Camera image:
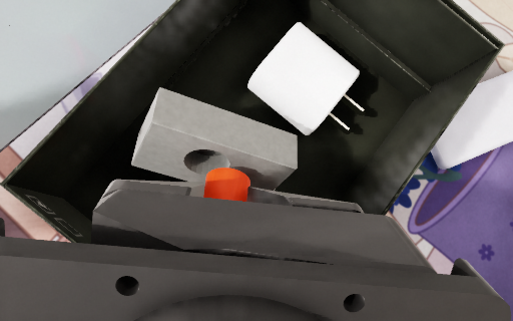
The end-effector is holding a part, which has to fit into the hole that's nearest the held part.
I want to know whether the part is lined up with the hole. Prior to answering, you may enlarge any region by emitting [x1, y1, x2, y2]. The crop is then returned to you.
[170, 110, 310, 250]
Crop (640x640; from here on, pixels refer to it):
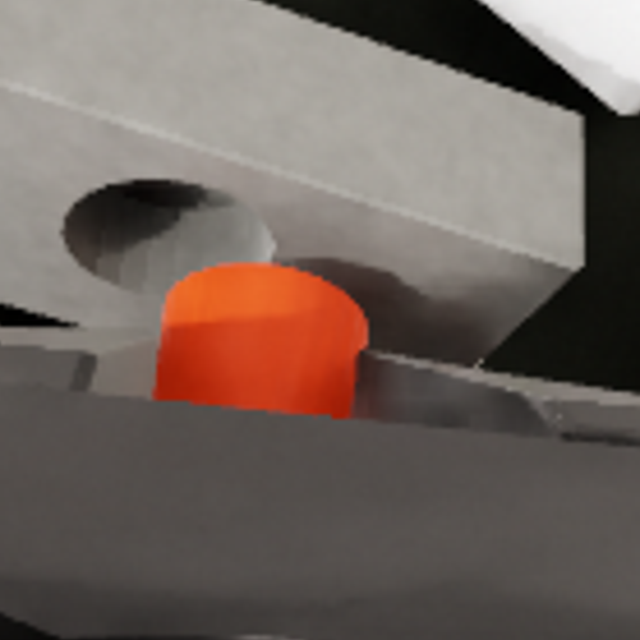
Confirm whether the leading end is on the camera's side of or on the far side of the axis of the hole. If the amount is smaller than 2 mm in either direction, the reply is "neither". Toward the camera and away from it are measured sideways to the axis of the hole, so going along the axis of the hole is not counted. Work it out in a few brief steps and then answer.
Leading end at [265, 321], hole at [167, 241]
Gap along the axis ≈ 5.7 mm
Pushed straight in, it lands at [271, 269]
Its miss has a component of 16.1 px away from the camera
Scale that way ≈ 5.97 px/mm
Offset = 16.1 / 5.97 = 2.7 mm
Answer: far side
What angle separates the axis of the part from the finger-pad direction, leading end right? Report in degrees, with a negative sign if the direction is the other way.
4
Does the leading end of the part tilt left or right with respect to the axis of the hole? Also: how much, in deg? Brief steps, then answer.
Leading end at [265, 321]
10 mm back along its center line: [250, 417]
If it were straight, that would be at [256, 418]
The difference has a component of 6.4 px left
At about 11.4 px/mm, that's 6.4 / 11.4 = 0.6 mm
Its back end leans asin(0.6 / 10) = 3° that way, so its leading end points right
Answer: right, 3°
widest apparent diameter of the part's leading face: 204 px
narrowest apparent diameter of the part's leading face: 109 px
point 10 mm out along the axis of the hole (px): [155, 335]
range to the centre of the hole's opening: 18.6 cm
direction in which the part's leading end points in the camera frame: [0.10, -0.81, 0.57]
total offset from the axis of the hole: 10.0 mm
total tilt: 3°
